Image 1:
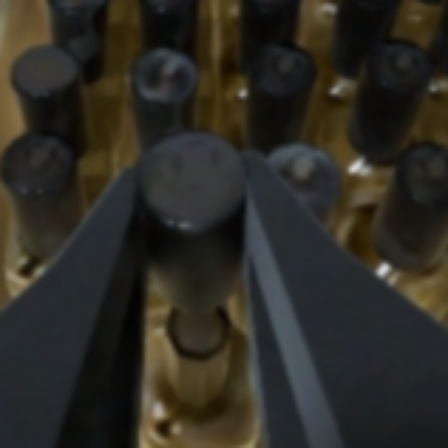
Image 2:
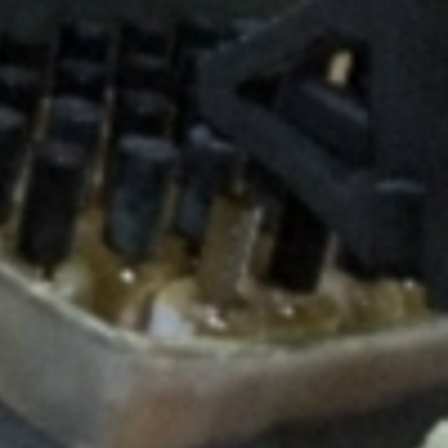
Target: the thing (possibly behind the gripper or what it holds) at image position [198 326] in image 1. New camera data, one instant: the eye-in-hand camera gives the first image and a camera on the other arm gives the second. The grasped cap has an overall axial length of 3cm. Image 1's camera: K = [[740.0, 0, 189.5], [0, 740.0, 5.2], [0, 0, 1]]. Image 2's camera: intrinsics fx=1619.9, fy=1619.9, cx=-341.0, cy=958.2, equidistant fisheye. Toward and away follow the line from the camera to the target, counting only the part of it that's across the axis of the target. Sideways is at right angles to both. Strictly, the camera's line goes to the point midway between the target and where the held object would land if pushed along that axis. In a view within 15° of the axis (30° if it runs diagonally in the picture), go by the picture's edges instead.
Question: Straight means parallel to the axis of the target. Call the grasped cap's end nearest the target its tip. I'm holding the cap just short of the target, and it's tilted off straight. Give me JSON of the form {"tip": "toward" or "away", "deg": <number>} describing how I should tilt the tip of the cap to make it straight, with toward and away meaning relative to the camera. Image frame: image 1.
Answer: {"tip": "toward", "deg": 2}
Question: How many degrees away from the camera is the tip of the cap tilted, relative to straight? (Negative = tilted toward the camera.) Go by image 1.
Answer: 2°
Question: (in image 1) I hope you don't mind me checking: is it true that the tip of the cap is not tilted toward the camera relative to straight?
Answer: Yes
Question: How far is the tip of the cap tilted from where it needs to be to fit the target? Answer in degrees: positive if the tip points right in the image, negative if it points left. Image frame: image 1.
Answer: +2°
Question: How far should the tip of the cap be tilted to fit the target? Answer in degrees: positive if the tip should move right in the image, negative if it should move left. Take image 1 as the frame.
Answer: -2°
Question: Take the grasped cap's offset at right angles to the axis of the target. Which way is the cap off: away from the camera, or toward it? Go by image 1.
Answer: away
